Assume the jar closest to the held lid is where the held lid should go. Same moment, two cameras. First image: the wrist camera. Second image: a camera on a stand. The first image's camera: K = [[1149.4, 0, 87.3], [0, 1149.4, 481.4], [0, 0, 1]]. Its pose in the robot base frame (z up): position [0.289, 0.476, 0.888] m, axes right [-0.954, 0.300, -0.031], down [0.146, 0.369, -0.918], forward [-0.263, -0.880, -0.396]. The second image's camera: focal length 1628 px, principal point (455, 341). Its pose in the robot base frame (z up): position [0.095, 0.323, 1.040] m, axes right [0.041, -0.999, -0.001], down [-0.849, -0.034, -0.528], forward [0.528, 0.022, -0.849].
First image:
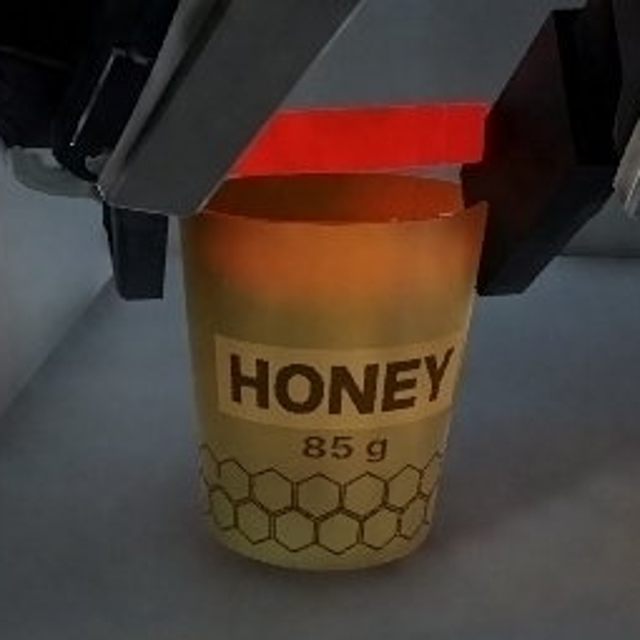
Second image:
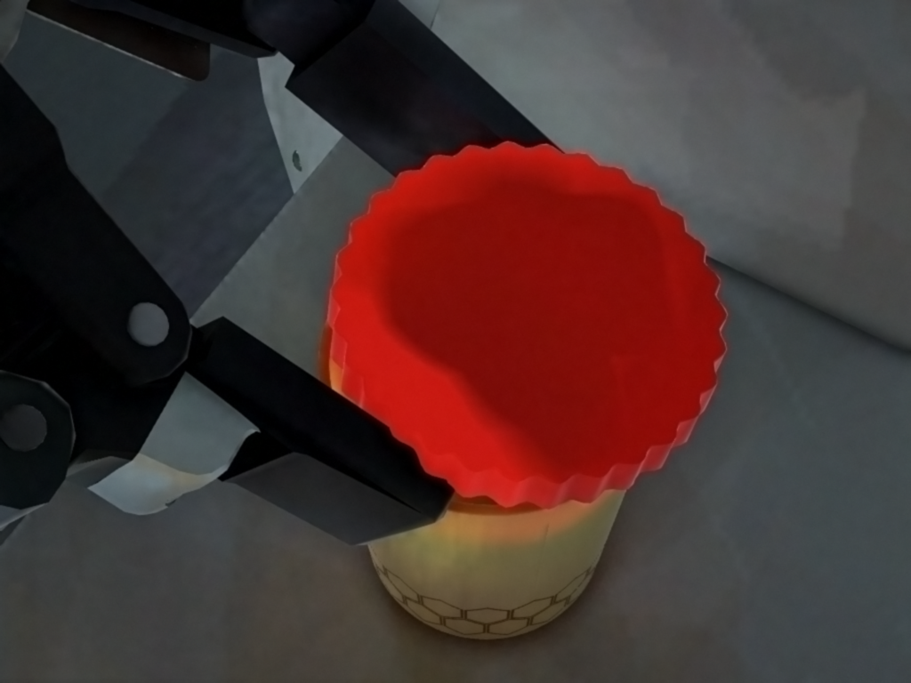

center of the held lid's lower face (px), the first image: (307, 166)
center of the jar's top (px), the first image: (330, 194)
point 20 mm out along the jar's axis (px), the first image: (338, 48)
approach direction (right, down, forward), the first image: [0.03, 0.92, 0.40]
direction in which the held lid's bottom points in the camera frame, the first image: [0.04, 0.96, 0.29]
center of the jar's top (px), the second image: (491, 358)
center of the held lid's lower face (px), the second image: (522, 332)
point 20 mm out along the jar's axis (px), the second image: (494, 271)
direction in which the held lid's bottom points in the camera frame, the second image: [-0.11, 0.50, 0.86]
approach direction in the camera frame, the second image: [0.00, 0.53, 0.85]
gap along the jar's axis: 4 mm
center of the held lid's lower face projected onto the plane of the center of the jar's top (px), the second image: (521, 346)
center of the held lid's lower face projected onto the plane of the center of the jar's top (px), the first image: (306, 191)
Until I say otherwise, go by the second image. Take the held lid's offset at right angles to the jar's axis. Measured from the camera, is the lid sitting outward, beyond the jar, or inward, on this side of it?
Outward
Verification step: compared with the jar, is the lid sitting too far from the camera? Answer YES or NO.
YES
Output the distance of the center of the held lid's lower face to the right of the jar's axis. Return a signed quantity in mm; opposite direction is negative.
4
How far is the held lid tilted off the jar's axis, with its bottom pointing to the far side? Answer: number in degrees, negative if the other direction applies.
1
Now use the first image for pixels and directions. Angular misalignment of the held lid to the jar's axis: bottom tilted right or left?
right
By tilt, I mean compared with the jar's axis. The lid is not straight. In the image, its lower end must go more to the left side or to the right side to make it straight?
left
